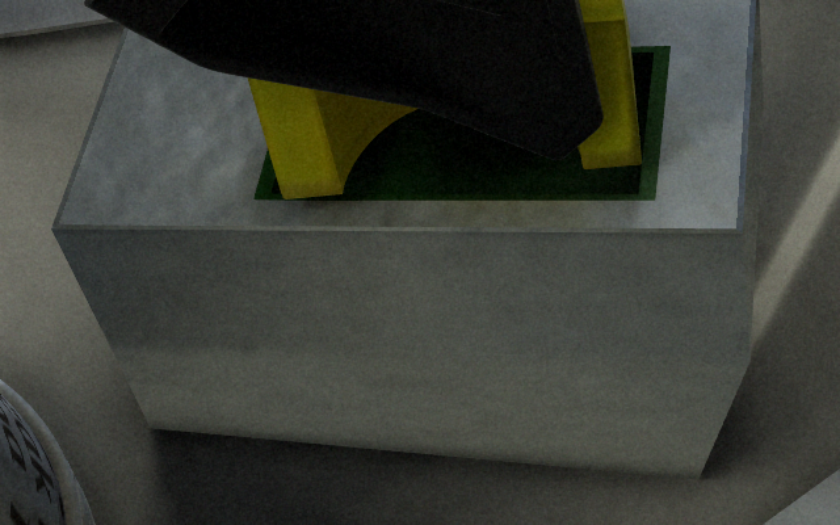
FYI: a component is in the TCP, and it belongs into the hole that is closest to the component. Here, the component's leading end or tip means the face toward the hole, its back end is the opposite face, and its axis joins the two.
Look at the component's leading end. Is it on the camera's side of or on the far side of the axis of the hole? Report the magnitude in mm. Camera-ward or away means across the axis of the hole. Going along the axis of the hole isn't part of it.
2.0 mm to the camera's side
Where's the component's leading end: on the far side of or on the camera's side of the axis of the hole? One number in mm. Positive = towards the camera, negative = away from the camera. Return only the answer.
2.0
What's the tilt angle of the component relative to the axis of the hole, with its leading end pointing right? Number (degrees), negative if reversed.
-1
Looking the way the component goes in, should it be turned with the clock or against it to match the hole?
With it
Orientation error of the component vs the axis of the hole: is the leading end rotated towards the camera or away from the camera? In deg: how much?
1° towards
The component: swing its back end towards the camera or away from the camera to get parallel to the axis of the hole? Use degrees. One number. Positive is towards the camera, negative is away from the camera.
1
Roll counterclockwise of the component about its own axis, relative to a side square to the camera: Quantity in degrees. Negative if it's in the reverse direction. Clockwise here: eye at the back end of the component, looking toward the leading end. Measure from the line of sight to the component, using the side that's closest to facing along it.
-8
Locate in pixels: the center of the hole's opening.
(464, 122)
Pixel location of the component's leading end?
(460, 120)
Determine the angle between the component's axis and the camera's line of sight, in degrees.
46
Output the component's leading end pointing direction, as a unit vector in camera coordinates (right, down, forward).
[0.16, 0.65, 0.74]
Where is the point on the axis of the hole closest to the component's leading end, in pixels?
(461, 112)
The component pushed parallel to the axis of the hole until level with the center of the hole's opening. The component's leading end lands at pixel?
(462, 130)
